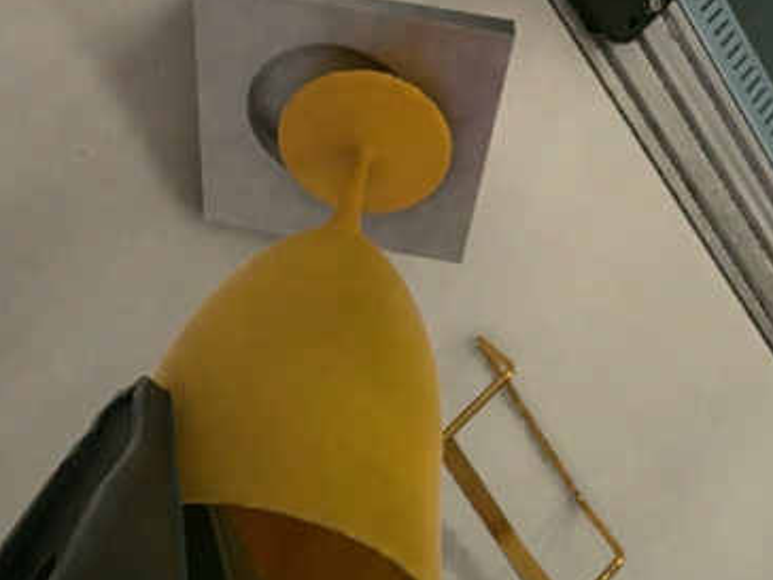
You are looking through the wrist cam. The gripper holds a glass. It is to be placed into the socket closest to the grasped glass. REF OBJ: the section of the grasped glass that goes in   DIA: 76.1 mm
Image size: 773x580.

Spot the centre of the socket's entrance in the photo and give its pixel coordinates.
(332, 119)

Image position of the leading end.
(364, 144)

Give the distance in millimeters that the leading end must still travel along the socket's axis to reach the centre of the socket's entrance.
9.9 mm

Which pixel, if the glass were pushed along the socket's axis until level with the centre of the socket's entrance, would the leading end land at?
(368, 130)

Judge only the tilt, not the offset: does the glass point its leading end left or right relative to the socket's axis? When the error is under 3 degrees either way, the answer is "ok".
ok

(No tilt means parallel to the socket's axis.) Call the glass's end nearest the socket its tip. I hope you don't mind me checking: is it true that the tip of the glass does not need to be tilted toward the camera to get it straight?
No
